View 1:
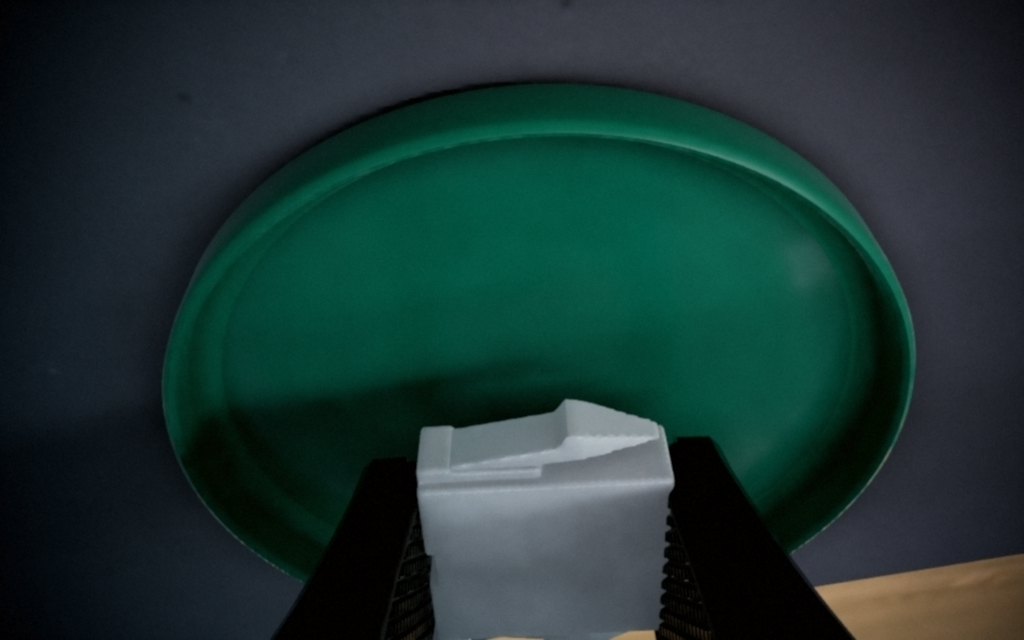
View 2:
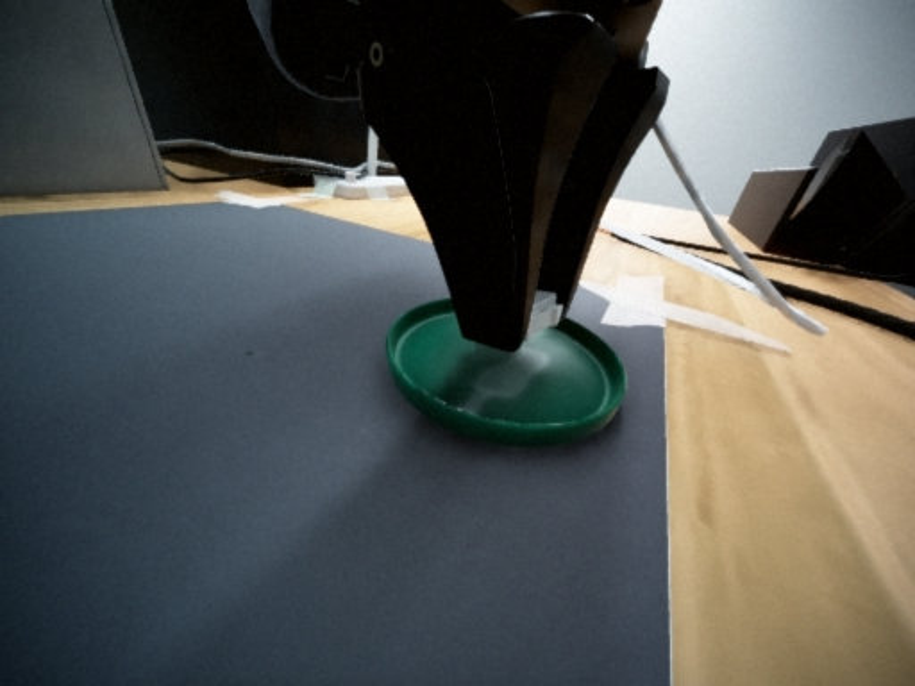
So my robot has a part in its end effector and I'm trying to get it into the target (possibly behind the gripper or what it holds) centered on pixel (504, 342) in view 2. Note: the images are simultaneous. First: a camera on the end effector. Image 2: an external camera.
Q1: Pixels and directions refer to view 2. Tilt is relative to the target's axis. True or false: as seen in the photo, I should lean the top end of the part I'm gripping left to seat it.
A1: False
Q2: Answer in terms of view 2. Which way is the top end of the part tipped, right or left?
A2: It's tipped left.
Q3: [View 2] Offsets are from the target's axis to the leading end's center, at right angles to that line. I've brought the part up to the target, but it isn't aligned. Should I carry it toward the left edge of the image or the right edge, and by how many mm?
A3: The left edge, 1 mm
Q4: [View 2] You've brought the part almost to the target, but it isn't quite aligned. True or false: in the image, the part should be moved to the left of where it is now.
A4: True
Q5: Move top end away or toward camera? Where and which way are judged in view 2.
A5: toward
